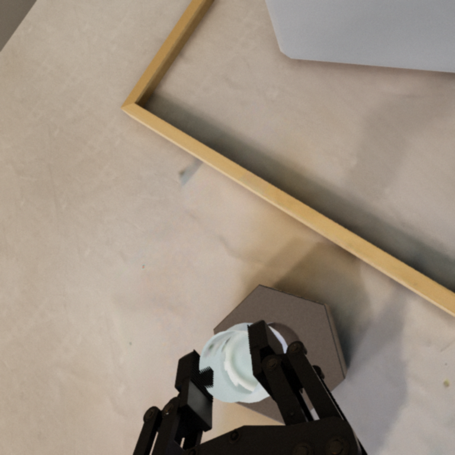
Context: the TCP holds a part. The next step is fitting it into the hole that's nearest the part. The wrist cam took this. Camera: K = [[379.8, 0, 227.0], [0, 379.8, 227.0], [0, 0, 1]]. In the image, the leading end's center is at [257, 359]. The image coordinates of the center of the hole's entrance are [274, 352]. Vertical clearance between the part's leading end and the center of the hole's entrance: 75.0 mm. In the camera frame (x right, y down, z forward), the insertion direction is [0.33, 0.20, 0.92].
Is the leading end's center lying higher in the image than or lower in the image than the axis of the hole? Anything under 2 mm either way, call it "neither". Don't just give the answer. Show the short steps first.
Leading end at [257, 359], hole at [274, 352]
Gap along the axis ≈ 75.0 mm
Pushed straight in, it lands at [284, 347]
Its miss has a component of 5.5 px up in the image
Scale that way ≈ 1.43 px/mm
Offset = 5.5 / 1.43 = 3.8 mm
Final answer: Higher
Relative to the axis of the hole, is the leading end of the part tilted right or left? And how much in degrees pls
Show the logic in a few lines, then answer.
Leading end at [257, 359]
30 mm back along its center line: [240, 364]
If it were straight, that would be at [241, 366]
The difference has a component of 1.4 px left
At about 2.01 px/mm, that's 1.4 / 2.01 = 0.7 mm
Its tail end leans asin(0.7 / 30) = 1° that way, so its leading end points right
Final answer: Right, 1°
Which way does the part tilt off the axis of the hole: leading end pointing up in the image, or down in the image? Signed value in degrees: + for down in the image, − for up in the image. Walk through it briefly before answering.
Leading end at [257, 359]
30 mm back along its center line: [240, 364]
If it were straight, that would be at [241, 366]
The difference has a component of 2.1 px up in the image
At about 2.21 px/mm, that's 2.1 / 2.21 = 1.0 mm
Its tail end leans asin(1.0 / 30) = 2° that way, so its leading end points down in the image
Final answer: 2
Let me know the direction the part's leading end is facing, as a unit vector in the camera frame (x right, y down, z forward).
[0.35, 0.23, 0.91]
